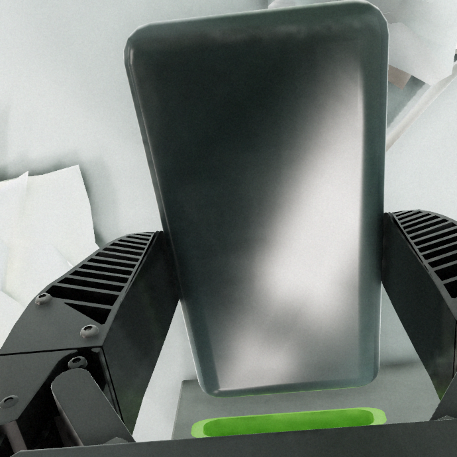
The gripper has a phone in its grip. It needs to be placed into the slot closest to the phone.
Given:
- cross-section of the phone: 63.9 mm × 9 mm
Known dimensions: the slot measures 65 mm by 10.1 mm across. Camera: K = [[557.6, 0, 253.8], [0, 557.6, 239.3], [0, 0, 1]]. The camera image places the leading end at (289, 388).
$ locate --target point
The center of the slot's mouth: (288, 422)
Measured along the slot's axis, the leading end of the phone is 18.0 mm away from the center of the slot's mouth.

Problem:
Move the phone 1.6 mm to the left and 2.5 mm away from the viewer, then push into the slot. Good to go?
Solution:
Not yet. Swing the phone's rear end 11° away from the viewer, pivoting on its leading end. Then make that move, and guide it straight in.
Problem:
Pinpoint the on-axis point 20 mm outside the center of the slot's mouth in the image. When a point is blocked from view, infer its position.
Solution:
(284, 379)
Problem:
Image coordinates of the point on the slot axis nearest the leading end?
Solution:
(284, 384)
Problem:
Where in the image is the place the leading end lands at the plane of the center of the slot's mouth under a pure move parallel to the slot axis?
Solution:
(292, 427)
